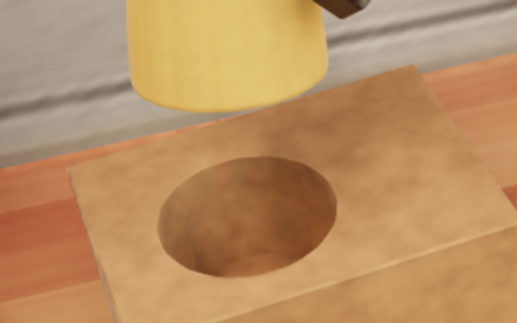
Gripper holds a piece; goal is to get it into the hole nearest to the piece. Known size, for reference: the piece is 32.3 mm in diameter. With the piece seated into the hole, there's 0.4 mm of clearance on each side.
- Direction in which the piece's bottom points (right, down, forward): [0.07, 0.85, 0.53]
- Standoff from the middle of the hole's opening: 32.3 mm
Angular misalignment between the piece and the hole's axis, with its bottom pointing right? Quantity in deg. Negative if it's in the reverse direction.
-4
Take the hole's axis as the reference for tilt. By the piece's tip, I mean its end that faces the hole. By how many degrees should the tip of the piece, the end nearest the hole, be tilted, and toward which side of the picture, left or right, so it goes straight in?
4° to the right
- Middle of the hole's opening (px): (247, 214)
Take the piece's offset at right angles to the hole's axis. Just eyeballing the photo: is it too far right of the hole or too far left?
It's too far right.
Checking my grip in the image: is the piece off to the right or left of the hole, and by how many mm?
Right, 1.9 mm
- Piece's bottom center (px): (230, 75)
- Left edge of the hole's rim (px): (157, 231)
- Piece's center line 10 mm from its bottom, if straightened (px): (220, 23)
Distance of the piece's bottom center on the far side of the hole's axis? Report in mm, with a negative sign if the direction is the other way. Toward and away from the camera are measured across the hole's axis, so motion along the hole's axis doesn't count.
-2.6
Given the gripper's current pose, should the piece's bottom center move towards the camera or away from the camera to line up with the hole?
Away
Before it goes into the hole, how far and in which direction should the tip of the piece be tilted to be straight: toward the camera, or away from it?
13° away from the camera
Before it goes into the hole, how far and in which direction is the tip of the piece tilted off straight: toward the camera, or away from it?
13° toward the camera
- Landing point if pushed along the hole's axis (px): (259, 221)
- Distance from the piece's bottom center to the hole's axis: 3.2 mm
